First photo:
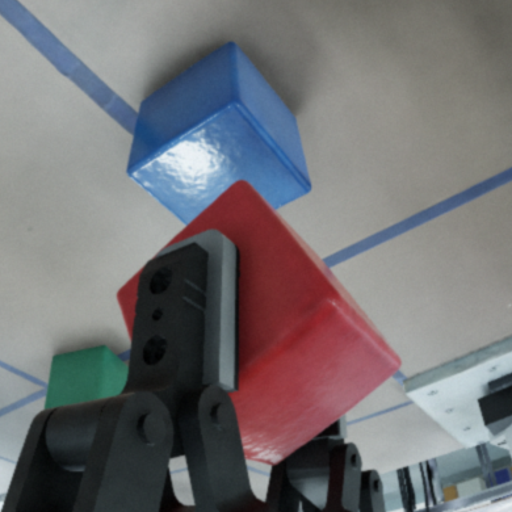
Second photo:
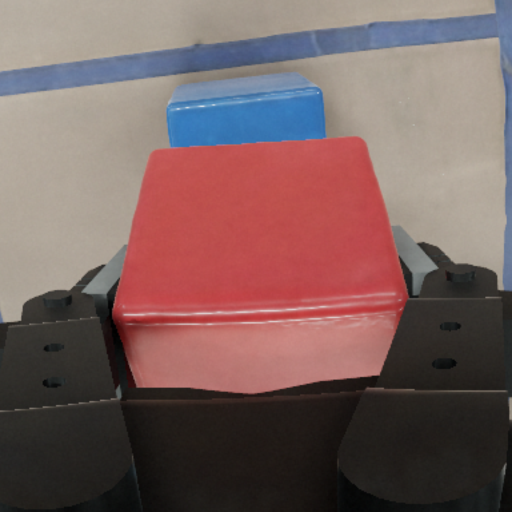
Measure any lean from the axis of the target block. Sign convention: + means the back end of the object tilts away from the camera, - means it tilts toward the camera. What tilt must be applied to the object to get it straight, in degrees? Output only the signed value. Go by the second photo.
-20.5
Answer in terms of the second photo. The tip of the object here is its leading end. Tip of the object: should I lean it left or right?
Left.
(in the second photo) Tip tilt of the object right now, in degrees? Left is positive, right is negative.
-8.1°
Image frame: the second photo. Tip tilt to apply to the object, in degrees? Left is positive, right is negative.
+8.1°
